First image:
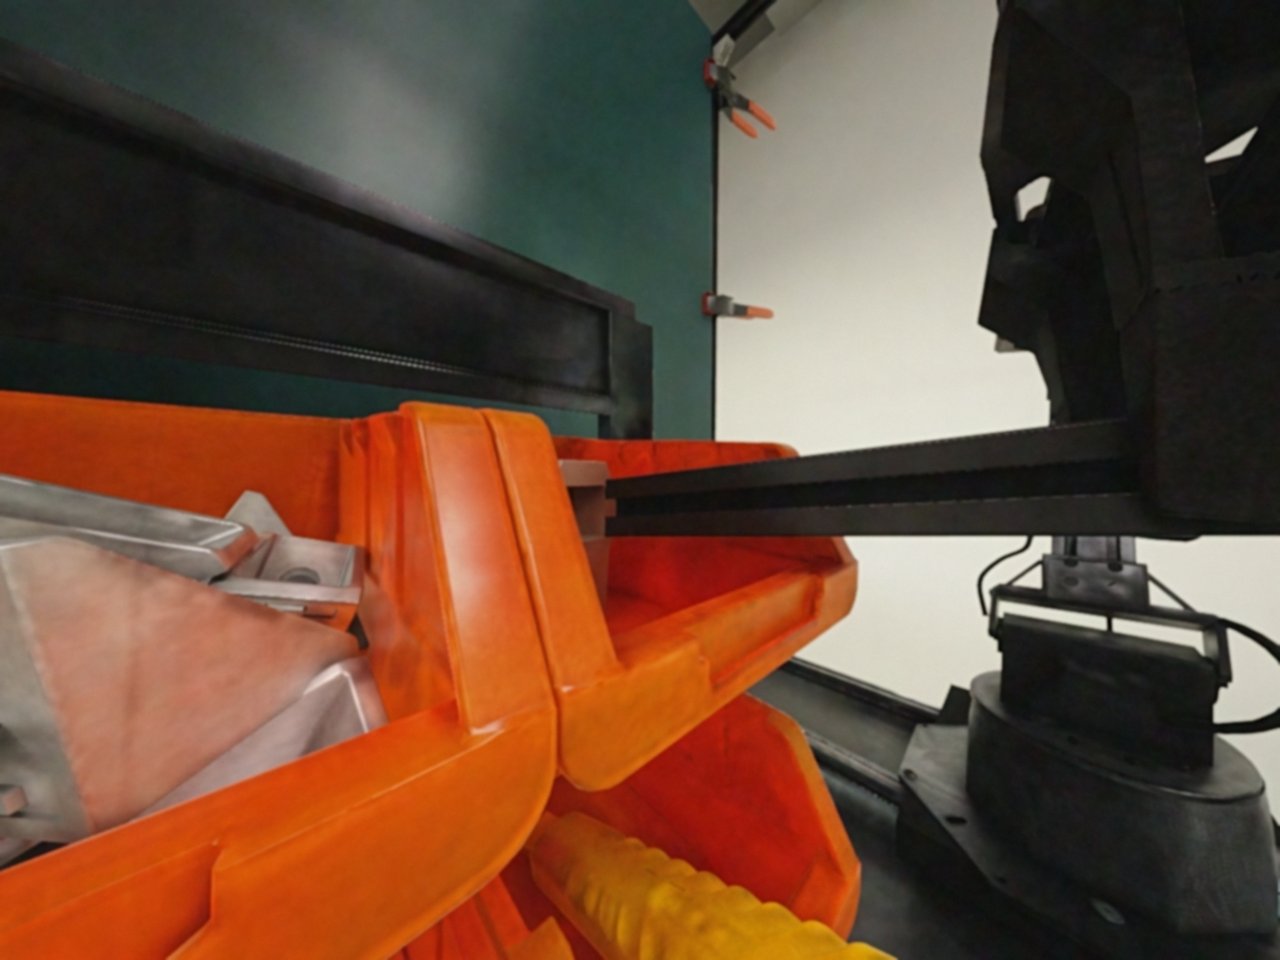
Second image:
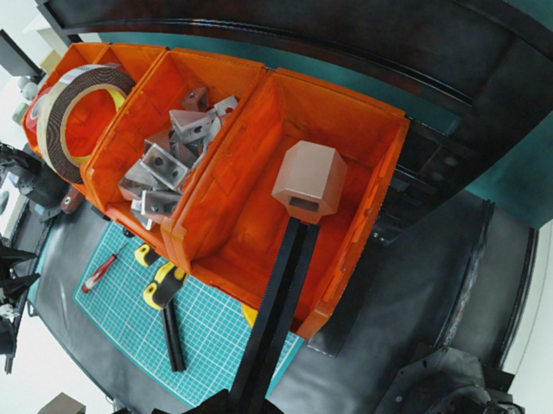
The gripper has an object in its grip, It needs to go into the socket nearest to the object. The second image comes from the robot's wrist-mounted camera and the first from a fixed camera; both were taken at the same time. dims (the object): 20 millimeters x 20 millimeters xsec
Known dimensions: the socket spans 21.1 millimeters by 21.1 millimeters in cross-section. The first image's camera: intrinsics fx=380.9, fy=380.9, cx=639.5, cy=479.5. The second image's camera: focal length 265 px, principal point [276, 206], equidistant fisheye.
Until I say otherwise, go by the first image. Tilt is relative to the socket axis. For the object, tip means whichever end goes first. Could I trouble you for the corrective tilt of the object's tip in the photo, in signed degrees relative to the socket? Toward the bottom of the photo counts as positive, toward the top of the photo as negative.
-6°
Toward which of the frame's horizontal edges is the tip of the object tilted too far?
Toward the bottom edge
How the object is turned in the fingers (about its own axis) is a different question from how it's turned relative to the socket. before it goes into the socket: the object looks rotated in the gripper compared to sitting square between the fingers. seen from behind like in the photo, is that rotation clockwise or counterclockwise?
counterclockwise
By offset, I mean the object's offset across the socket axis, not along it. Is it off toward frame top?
Yes
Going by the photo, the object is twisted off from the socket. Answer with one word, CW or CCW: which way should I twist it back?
CCW
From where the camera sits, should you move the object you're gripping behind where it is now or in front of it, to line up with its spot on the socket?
In front
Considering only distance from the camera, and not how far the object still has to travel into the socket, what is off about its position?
It is too far from the camera
